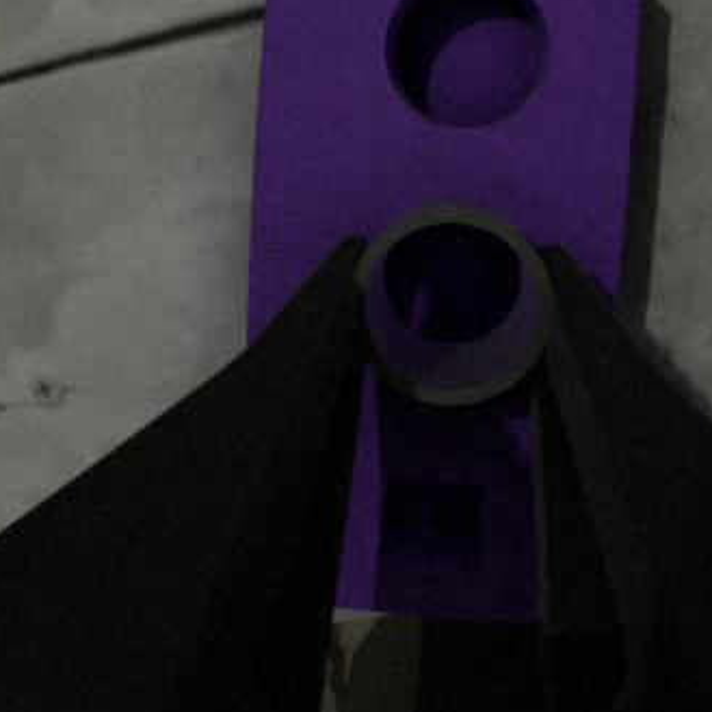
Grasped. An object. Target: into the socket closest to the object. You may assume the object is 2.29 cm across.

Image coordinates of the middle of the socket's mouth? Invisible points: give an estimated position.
(448, 305)

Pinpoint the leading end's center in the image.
(452, 276)

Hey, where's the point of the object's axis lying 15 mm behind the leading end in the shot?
(451, 294)

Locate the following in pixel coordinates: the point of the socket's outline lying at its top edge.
(448, 225)

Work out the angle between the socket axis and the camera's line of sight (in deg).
14°

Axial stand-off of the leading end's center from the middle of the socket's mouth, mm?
Unclear from nearly end-on: about 0 to 7 mm. A side view would settle it.

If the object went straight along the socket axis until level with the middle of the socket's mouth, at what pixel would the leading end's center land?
(452, 271)

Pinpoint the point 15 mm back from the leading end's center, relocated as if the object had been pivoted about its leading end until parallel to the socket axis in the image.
(449, 302)

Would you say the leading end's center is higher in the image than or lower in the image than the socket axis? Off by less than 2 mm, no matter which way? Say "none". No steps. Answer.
higher

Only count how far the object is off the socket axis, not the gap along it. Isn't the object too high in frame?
Yes

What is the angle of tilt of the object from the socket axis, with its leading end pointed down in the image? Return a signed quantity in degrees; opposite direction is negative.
4

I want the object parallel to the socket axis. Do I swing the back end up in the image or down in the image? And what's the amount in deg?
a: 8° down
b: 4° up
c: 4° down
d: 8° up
c

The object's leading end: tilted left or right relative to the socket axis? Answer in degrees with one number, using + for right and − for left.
-1

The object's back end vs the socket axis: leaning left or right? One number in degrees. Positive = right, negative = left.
1
